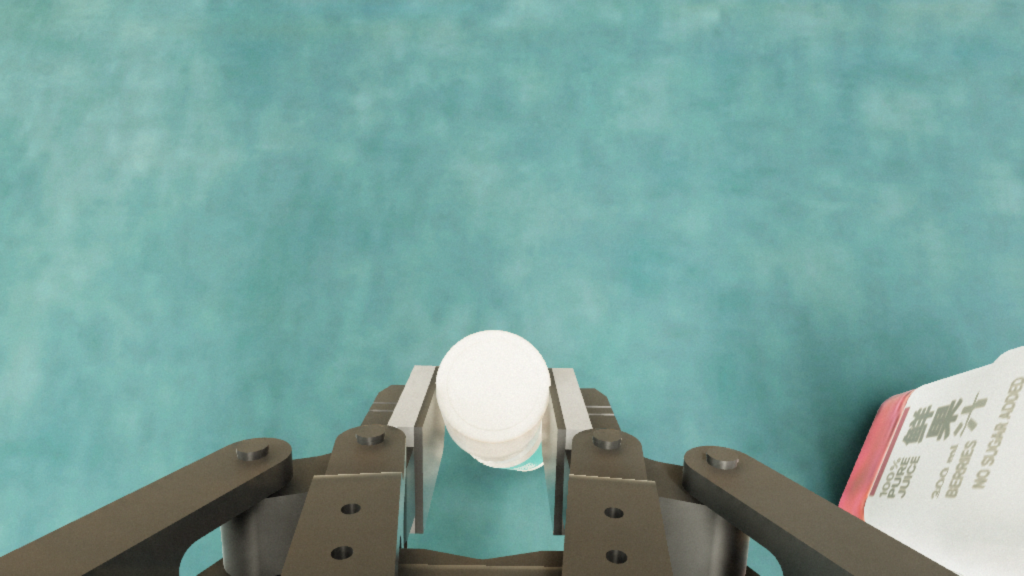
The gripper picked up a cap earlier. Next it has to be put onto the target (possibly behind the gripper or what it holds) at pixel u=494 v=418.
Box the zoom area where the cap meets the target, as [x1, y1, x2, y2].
[400, 280, 600, 480]
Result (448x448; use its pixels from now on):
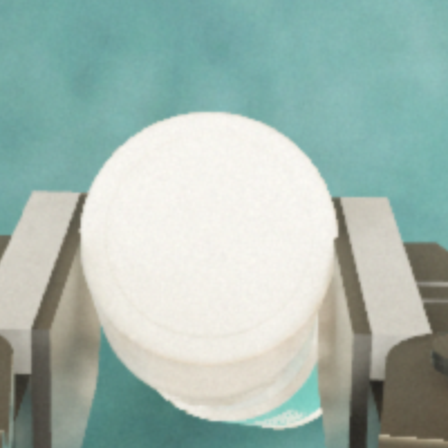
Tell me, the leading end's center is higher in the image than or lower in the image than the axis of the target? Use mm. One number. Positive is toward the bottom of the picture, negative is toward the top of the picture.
-2
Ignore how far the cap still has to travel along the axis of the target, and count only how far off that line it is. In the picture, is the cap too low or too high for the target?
It's too high in the picture.
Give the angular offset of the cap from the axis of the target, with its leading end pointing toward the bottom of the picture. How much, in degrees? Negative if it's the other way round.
+5.4
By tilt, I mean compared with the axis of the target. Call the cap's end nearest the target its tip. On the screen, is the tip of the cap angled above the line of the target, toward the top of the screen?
No
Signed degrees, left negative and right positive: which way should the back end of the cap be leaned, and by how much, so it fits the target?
-8.7°
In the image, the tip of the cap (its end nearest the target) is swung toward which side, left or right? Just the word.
left
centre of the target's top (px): (212, 309)
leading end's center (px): (207, 288)
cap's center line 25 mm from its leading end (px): (209, 235)
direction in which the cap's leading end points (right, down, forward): [-0.03, 0.38, 0.93]
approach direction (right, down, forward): [0.12, 0.29, 0.95]
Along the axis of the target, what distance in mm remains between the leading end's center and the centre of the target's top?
Unclear when looking along the axis: roughly 0 to 17 mm. A side view would settle it.
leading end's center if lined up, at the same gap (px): (205, 305)
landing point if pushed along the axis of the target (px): (213, 292)
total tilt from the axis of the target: 10.2°
